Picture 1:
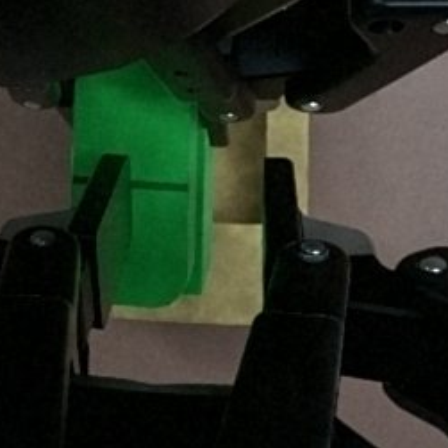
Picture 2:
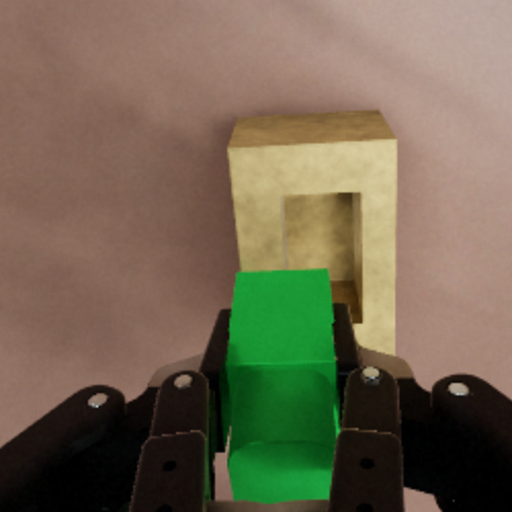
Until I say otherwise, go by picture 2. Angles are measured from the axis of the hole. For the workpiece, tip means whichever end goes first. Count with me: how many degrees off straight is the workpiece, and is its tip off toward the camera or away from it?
5.4 degrees, toward the camera.

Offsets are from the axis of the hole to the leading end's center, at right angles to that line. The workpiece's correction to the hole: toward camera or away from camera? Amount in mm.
Toward camera, 11.0 mm.

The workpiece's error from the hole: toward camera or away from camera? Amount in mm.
Away from camera, 11.0 mm.

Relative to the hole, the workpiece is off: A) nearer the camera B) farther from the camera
B

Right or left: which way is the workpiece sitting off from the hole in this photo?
left

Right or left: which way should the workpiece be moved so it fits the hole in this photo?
right

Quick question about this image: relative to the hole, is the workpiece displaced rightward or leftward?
It's displaced leftward.
